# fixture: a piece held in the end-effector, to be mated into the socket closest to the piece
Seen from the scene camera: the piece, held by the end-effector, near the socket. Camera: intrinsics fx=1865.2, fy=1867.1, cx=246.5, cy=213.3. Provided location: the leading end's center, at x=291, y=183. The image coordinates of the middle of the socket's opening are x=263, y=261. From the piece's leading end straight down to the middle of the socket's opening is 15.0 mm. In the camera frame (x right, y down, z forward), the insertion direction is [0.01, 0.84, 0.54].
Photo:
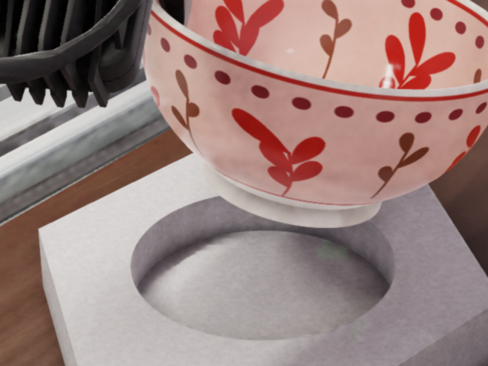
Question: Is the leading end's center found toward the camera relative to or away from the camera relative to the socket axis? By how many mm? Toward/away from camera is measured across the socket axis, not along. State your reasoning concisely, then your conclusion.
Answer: Leading end at x=291, y=183, socket at x=263, y=261
Gap along the axis ≈ 15.0 mm
Pushed straight in, it lands at x=291, y=225
Its miss has a component of 36.0 px away from the camera
Scale that way ≈ 1.82 px/mm
Offset = 36.0 / 1.82 = 19.8 mm
Answer: Away, 19.8 mm

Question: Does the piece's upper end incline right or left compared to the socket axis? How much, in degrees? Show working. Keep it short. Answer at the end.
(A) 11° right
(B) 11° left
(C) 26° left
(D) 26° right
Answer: Leading end at x=291, y=183
50 mm back along its center line: x=326, y=31
If it were straight, that would be at x=292, y=36
The difference has a component of 33.9 px right
At about 3.45 px/mm, that's 33.9 / 3.45 = 9.8 mm
Its upper end leans asin(9.8 / 50) = 11° that way, so its leading end points left
Answer: A

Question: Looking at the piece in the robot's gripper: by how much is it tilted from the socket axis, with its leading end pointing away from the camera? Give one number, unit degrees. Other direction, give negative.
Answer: -6
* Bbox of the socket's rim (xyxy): [131, 191, 395, 340]
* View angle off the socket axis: 56°
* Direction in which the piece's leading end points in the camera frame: [-0.19, 0.88, 0.44]
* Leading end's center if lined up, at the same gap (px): x=262, y=219
